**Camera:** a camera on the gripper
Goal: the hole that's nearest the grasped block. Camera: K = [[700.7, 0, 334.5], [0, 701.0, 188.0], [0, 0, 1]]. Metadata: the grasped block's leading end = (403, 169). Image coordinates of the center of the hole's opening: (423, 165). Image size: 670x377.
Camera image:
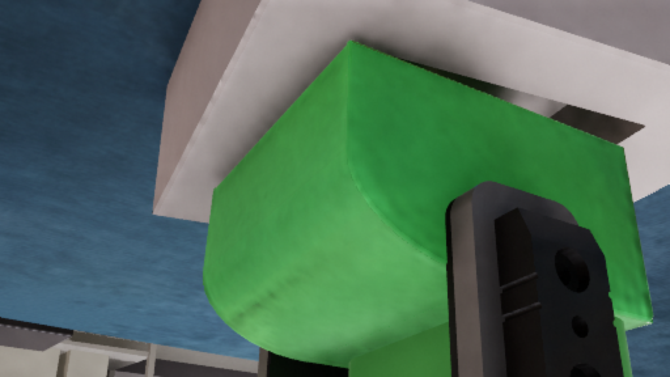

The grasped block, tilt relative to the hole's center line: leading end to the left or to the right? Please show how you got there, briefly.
Leading end at (403, 169)
30 mm back along its center line: (404, 305)
If it were straight, that would be at (410, 306)
The difference has a component of 5.7 px to the left
At about 5.18 px/mm, that's 5.7 / 5.18 = 1.1 mm
Its tail end leans asin(1.1 / 30) = 2° that way, so its leading end points to the right
=> right
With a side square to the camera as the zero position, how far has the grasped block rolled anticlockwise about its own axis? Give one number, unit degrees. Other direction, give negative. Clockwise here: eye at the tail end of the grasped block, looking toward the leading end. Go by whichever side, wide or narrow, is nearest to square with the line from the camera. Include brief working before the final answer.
Across its leading end, its midline runs from (269, 127) to (515, 204)
Square to the camera, that would run from (258, 171) to (553, 166)
So it's rolled about 34° clockwise
=> -34
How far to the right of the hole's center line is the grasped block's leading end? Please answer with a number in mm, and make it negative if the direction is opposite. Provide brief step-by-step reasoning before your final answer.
Leading end at (403, 169), hole at (423, 165)
Gap along the axis ≈ 3.3 mm
Pushed straight in, it lands at (402, 155)
Its miss has a component of 20.3 px to the left
Scale that way ≈ 4.61 px/mm
Offset = 20.3 / 4.61 = 4.4 mm
=> -4.4
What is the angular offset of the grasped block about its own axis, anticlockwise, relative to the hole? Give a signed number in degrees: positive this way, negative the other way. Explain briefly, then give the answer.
Across its leading end, its midline runs from (269, 127) to (515, 204)
Matched to the hole, that would run from (263, 134) to (523, 199)
So it's rolled about 5° clockwise
=> -5
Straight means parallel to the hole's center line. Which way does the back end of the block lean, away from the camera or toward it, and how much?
Toward the camera, 2 degrees.
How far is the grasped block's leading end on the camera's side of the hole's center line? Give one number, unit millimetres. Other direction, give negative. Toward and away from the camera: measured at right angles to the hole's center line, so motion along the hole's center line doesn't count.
+5.4
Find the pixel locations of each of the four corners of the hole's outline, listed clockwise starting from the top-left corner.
(352, 45), (647, 125), (465, 238), (238, 199)
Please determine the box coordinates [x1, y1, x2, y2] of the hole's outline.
[238, 45, 647, 238]
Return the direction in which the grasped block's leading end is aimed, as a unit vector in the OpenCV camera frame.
[0.03, -0.89, 0.46]
